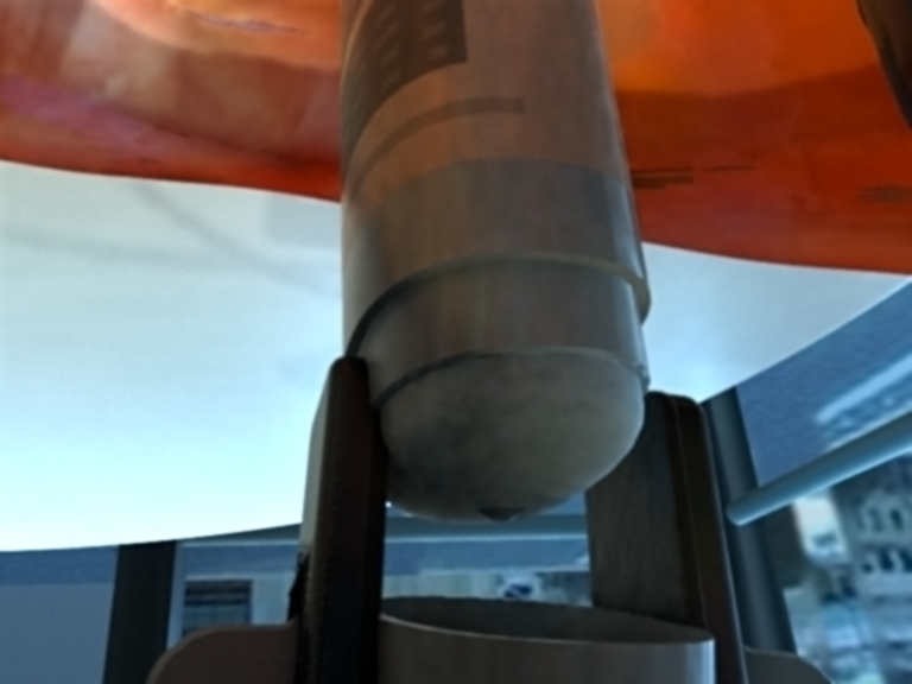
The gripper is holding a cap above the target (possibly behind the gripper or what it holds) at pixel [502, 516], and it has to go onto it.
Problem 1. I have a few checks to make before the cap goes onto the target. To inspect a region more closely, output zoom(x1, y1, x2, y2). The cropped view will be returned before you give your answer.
zoom(330, 134, 880, 684)
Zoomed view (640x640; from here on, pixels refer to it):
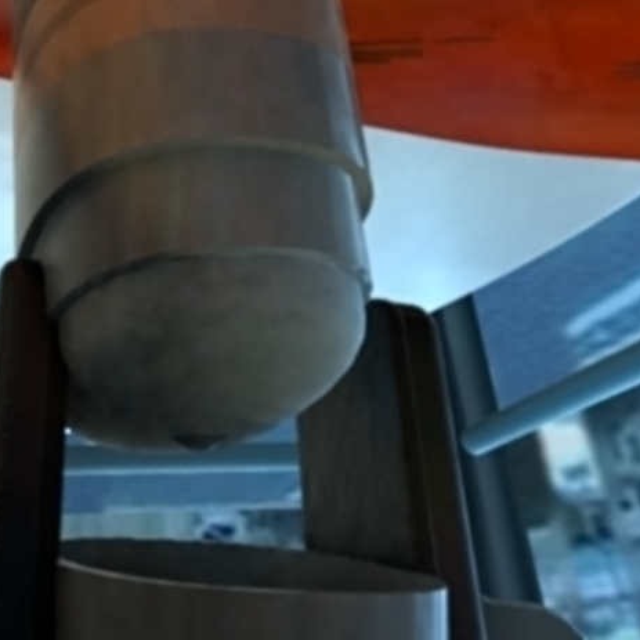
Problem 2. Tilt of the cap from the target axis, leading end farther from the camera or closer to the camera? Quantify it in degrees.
11° closer
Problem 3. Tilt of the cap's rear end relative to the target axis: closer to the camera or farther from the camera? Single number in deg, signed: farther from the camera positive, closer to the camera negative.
11
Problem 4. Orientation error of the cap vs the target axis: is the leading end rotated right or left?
Right
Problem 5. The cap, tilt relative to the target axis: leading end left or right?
Right
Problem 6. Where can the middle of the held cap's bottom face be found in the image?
(218, 558)
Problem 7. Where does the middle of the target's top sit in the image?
(200, 445)
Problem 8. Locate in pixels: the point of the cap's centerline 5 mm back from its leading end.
(216, 620)
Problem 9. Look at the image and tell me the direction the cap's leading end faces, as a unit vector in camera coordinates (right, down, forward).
[0.05, -0.97, 0.24]
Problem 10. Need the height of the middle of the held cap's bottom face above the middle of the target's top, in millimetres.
9.6
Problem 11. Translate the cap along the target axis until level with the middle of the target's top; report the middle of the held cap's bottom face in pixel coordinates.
(207, 448)
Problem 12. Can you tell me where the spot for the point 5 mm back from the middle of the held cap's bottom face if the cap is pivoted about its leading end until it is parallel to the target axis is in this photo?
(224, 620)
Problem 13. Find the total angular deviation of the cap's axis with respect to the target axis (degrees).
13
